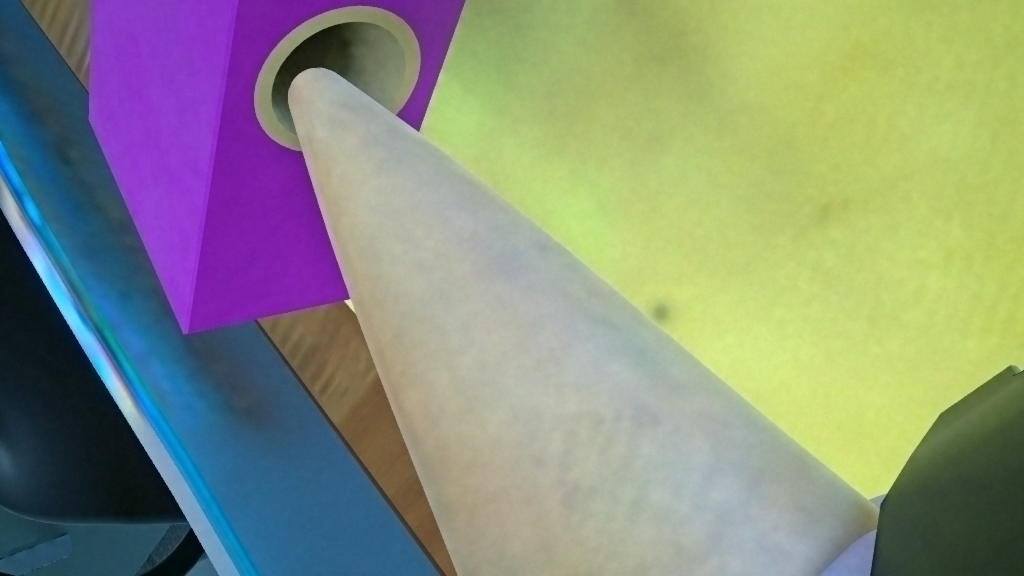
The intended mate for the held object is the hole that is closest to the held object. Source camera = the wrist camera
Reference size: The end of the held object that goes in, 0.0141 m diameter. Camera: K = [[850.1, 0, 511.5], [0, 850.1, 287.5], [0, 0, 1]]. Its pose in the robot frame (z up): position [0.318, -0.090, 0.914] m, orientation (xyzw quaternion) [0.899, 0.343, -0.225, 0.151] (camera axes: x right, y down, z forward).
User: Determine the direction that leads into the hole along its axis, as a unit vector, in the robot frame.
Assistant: [-0.98, 0.05, -0.21]

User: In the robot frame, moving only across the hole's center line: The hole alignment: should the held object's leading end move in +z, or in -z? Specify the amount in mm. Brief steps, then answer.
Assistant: Move right ≈ 2.6 mm, along [0.16, 0.83, -0.53]
Move away from the camera ≈ 8.9 mm, along [0.15, -0.55, -0.82]
z: 2.6 × -0.53 + 8.9 × -0.82 = -8.7 mm
Final answer: -z, 8.7 mm

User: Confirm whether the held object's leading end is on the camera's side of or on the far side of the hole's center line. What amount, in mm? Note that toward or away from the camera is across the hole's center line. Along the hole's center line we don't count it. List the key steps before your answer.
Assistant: Leading end at (305, 78), hole at (341, 84)
Gap along the axis ≈ 5.8 mm
Pushed straight in, it lands at (280, 39)
Its miss has a component of 70.1 px towards the camera
Scale that way ≈ 7.85 px/mm
Offset = 70.1 / 7.85 = 8.9 mm
Final answer: Camera's side, 8.9 mm

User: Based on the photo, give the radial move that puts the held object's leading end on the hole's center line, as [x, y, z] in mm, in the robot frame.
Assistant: [1.7, -2.8, -8.7]

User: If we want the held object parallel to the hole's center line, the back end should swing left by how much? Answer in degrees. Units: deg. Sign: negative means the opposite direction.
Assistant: 1

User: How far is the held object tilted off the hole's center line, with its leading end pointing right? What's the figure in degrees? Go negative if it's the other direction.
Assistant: -1

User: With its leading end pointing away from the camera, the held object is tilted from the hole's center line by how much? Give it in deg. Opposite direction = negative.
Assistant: -7

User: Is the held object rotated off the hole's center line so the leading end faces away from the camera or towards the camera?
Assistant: Towards

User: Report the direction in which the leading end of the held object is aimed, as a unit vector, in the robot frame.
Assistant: [-0.99, 0.11, -0.09]

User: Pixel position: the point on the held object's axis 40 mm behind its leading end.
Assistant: (559, 446)

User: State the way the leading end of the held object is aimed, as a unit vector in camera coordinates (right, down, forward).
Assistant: [-0.55, -0.76, 0.33]
